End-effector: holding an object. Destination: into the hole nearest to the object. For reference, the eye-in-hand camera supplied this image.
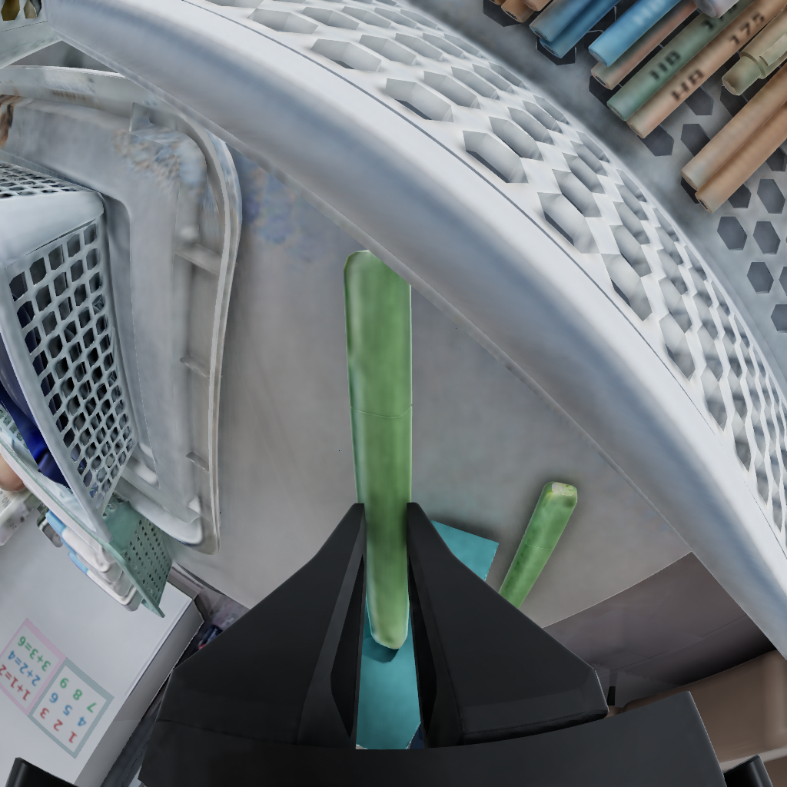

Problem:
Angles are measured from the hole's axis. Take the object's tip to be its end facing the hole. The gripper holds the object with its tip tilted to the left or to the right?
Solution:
The tip is tilted to the left.
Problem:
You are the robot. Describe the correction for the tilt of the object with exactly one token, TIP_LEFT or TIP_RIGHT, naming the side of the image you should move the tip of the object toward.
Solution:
TIP_RIGHT
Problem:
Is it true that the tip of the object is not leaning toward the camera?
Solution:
No
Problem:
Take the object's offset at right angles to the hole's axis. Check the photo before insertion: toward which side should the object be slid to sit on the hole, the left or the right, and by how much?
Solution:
The left, 6 mm
